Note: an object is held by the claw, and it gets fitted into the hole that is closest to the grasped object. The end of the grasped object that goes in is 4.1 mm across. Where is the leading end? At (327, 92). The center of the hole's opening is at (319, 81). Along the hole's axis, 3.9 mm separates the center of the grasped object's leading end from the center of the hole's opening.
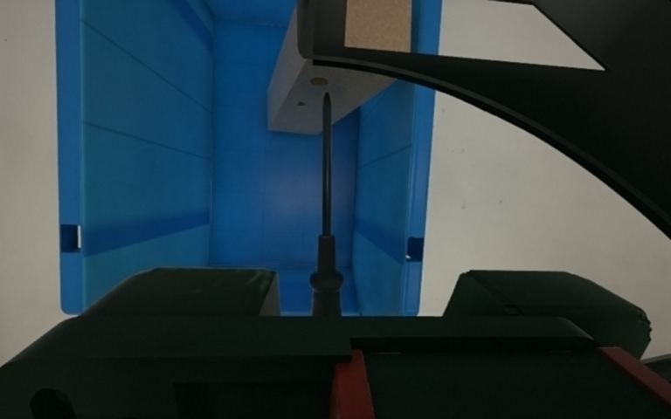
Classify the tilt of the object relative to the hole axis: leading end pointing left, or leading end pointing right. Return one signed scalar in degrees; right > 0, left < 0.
0
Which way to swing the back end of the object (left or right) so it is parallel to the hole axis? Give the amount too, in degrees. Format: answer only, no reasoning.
0°
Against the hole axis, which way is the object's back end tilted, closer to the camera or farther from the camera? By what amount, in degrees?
1° farther
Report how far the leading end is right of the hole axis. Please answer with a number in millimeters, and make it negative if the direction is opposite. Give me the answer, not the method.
+3.5
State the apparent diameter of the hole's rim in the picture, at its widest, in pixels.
19
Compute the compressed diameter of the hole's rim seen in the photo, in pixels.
8
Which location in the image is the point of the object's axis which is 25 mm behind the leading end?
(326, 149)
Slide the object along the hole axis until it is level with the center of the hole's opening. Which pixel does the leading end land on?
(327, 83)
